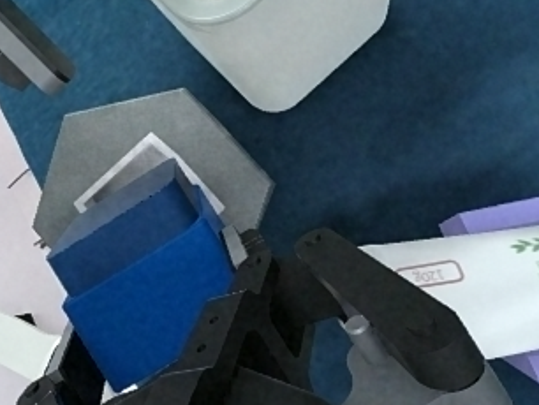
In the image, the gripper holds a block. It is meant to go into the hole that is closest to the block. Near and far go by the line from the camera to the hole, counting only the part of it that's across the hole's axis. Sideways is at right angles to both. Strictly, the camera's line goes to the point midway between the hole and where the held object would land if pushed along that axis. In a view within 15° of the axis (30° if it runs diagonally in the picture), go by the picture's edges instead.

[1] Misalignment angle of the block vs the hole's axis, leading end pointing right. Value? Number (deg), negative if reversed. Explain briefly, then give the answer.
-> Leading end at [154, 232]
50 mm back along its center line: [148, 274]
If it were straight, that would be at [138, 276]
The difference has a component of 9.3 px right
At about 2.57 px/mm, that's 9.3 / 2.57 = 3.6 mm
Its tail end leans asin(3.6 / 50) = 4° that way, so its leading end points left
Answer: -4
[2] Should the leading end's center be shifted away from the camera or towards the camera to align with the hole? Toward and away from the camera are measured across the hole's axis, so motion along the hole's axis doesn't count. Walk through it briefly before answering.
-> Leading end at [154, 232], hole at [145, 206]
Gap along the axis ≈ 64.2 mm
Pushed straight in, it lands at [167, 198]
Its miss has a component of 16.6 px towards the camera
Scale that way ≈ 1.49 px/mm
Offset = 16.6 / 1.49 = 11.1 mm
Answer: away
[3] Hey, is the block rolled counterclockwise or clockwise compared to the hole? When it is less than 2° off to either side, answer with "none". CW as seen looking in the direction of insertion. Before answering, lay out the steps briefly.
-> Across its leading end, its midline runs from [101, 264] to [207, 199]
Matched to the hole, that would run from [108, 273] to [200, 190]
So it's rolled about 10° clockwise
Answer: clockwise
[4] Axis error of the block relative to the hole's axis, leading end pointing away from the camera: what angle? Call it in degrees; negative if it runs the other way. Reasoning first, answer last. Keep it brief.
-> If it were straight, the block would be seen about 21° from end-on
It's seen about 19° from end-on
Its tail end leans 21 - 19 = 2° towards the camera, so its leading end points away from the camera
Answer: +2
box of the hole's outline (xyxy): [80, 139, 214, 272]
